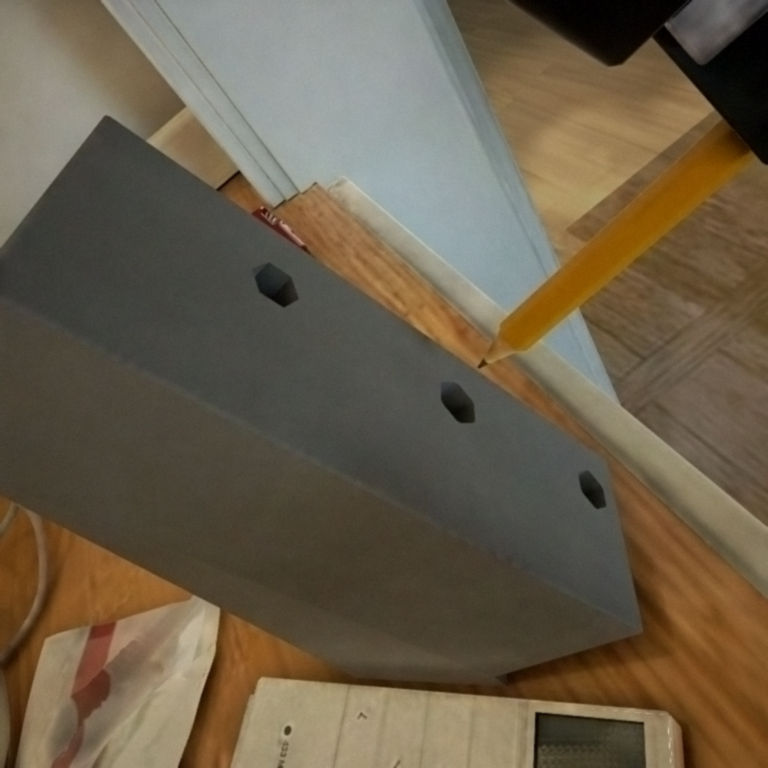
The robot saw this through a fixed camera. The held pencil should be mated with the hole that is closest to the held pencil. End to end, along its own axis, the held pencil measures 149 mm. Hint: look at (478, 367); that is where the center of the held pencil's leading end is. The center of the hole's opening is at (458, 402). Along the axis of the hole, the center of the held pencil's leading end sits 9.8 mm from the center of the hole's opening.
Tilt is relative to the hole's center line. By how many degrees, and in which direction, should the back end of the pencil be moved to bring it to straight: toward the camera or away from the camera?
6.2°, away from the camera
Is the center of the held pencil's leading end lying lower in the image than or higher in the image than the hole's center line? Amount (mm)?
3.9 mm higher
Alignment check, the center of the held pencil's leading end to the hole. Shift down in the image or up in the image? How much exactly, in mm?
3.9 mm down
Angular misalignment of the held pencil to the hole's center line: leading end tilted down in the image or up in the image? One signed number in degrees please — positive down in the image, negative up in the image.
+5.7
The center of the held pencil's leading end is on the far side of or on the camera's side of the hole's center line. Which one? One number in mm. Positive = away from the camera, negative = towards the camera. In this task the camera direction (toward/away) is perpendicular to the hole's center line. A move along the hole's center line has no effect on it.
-0.5
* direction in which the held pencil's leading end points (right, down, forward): [-0.53, 0.54, 0.66]
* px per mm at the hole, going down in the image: 4.3
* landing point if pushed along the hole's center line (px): (447, 389)
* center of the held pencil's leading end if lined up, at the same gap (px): (489, 381)
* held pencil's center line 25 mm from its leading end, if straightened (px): (569, 305)
